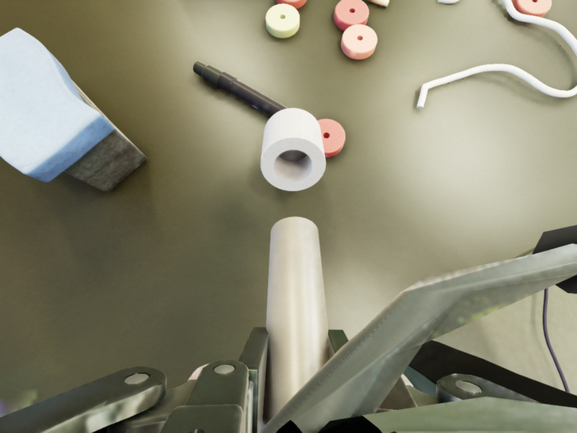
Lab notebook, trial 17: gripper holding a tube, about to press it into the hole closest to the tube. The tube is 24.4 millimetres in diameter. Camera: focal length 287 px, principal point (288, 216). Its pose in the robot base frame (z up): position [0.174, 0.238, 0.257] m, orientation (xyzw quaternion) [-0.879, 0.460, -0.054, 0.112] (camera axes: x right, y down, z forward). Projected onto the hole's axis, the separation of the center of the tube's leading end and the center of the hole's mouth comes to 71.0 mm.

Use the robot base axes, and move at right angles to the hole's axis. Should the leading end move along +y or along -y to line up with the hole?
-y

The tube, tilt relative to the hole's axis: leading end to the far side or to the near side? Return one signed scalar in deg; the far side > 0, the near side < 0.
-1

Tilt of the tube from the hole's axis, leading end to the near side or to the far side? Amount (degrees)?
Near side, 1°

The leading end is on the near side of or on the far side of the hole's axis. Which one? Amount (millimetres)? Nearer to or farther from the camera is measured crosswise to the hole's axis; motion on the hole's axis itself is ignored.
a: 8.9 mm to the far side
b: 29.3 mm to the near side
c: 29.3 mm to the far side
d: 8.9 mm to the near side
d

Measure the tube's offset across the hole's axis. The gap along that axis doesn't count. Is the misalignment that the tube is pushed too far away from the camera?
No

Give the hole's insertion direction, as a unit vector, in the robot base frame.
[0.70, 0.50, -0.51]

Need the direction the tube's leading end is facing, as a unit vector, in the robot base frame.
[0.71, 0.50, -0.49]
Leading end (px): (294, 232)
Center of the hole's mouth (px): (293, 166)
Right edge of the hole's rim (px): (312, 165)
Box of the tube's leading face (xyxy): [270, 216, 318, 247]
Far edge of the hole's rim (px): (293, 181)
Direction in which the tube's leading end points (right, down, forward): [0.00, -0.72, 0.69]
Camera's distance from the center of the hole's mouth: 20.7 cm
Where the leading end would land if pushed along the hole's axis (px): (292, 155)
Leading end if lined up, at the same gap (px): (294, 243)
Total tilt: 1°
